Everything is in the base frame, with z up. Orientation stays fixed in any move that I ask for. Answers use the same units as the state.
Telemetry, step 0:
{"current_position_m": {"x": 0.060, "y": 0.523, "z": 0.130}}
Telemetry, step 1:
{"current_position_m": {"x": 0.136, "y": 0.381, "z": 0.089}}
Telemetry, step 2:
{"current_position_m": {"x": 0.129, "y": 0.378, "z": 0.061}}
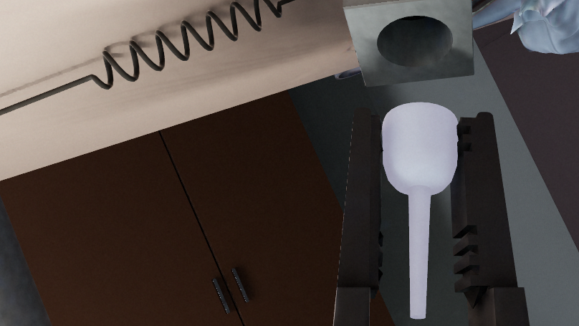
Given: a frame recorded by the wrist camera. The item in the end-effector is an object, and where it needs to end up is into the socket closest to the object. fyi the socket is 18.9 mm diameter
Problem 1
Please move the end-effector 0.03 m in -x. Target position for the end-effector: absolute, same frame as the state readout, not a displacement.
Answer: {"x": 0.099, "y": 0.378, "z": 0.061}
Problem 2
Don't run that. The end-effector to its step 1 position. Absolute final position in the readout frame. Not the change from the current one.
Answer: {"x": 0.136, "y": 0.381, "z": 0.089}
